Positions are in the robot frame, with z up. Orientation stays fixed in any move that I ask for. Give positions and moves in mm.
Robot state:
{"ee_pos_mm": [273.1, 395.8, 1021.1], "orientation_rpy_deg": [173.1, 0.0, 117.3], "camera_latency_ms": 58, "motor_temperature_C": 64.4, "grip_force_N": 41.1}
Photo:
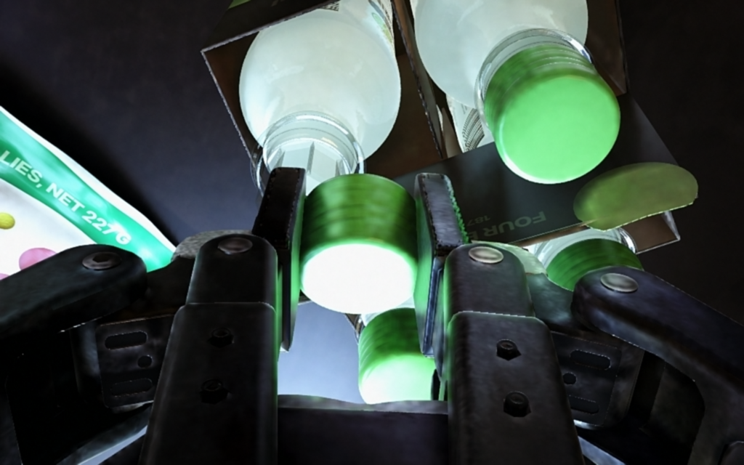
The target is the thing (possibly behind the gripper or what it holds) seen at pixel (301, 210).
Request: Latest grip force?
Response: 41.1 N
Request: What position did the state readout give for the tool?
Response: [273.1, 395.8, 1021.1]
